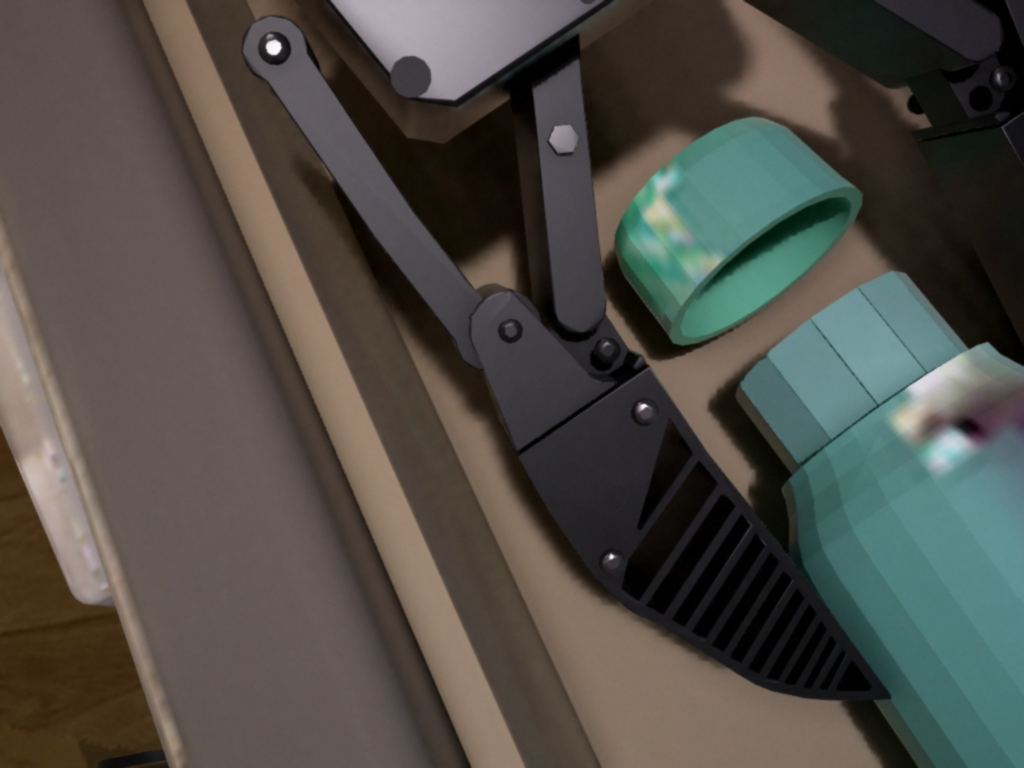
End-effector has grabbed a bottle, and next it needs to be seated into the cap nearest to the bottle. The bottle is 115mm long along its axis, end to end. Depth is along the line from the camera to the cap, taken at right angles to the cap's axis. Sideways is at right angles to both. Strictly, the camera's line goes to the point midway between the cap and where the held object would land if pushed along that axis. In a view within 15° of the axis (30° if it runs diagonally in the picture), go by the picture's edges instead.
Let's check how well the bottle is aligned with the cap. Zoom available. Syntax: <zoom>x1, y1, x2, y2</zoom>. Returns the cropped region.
<zoom>444, 90, 1024, 670</zoom>
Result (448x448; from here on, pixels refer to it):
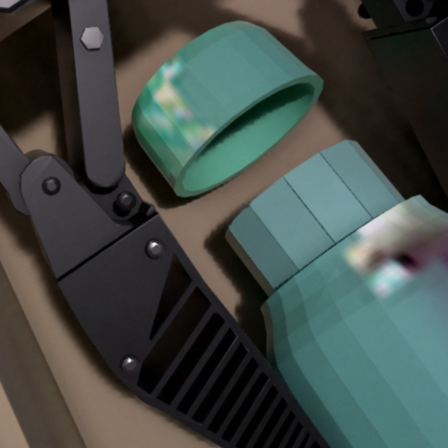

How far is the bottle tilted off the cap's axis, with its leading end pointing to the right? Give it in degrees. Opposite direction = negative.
1

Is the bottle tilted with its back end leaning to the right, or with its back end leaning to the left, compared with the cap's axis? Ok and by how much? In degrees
1° left

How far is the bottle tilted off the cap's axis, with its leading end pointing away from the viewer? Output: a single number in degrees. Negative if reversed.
-2

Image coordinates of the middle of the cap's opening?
[248, 139]

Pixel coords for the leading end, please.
[289, 190]

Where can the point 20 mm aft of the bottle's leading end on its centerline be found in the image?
[347, 264]

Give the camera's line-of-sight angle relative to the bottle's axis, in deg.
80

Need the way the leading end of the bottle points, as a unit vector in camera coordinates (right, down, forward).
[-0.54, -0.79, 0.29]

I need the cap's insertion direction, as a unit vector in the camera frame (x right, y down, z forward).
[-0.54, -0.78, 0.32]

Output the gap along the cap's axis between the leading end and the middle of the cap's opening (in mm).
14.9

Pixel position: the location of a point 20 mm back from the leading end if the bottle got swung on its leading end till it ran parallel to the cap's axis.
[349, 263]

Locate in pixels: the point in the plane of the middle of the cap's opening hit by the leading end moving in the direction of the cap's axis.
[247, 139]
